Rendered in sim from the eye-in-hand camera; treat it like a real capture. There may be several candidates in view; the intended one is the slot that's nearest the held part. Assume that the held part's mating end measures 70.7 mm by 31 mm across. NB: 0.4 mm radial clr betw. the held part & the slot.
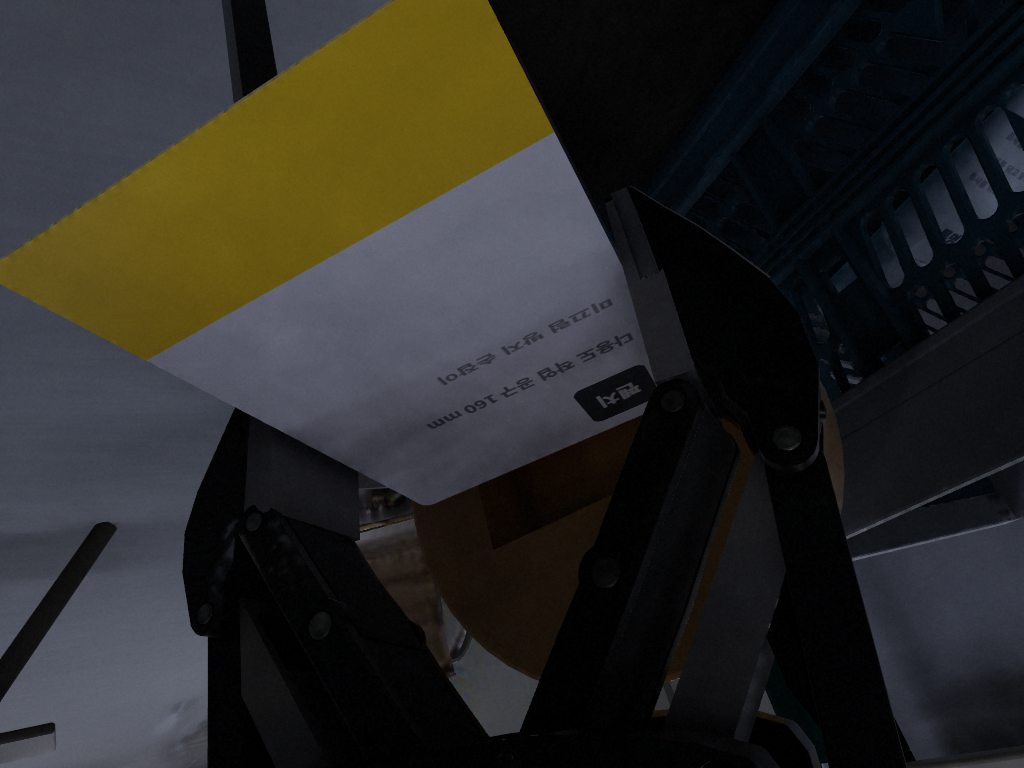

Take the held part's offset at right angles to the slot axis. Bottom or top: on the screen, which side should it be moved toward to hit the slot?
bottom

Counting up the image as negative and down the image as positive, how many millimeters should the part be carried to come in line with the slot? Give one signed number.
+7 mm

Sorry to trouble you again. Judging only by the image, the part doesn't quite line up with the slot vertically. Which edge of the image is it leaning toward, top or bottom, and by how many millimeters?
Top, 7 mm

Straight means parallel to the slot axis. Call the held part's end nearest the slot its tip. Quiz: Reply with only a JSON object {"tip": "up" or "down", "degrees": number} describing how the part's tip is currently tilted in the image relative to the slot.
{"tip": "down", "degrees": 11.8}

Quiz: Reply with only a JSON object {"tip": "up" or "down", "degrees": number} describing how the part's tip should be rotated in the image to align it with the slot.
{"tip": "up", "degrees": 11.8}

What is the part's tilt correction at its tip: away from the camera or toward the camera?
The tip needs 2.3° toward the camera.

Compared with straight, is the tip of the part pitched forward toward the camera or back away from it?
The tip is pitched back away from the camera.

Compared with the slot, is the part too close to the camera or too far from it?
Too far

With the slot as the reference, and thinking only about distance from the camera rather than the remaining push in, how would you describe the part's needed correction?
Closer to the camera
